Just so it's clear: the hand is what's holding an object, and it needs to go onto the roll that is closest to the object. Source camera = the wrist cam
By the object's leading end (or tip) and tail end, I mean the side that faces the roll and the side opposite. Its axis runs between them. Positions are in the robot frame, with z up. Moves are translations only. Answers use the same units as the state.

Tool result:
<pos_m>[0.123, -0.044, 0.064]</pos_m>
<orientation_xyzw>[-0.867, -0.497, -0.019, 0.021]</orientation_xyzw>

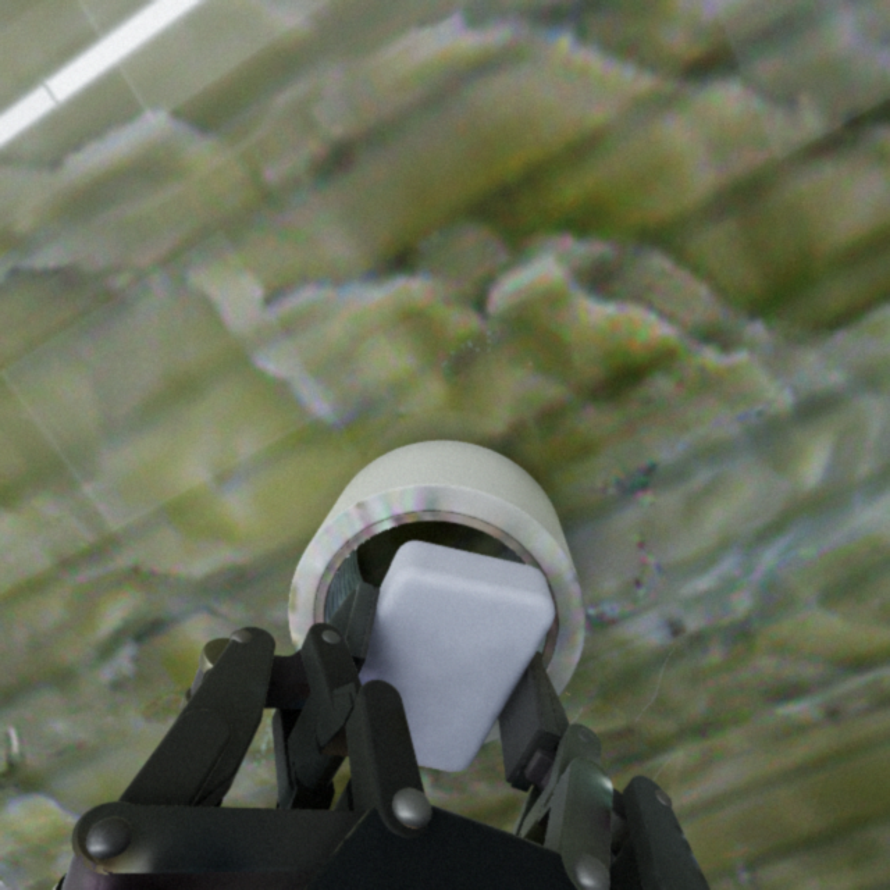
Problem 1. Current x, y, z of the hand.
[0.123, -0.044, 0.064]
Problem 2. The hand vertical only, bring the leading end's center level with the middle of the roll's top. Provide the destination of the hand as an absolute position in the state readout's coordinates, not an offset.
[0.123, -0.044, 0.059]
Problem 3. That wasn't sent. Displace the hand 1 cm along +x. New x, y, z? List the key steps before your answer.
Now at [0.123, -0.044, 0.064]
Move by [0.010, 0.000, 0.000]
x: 0.123 + 0.010 = 0.133
y: -0.044 + 0.000 = -0.044
z: 0.064 + 0.000 = 0.064
Final answer: [0.133, -0.044, 0.064]
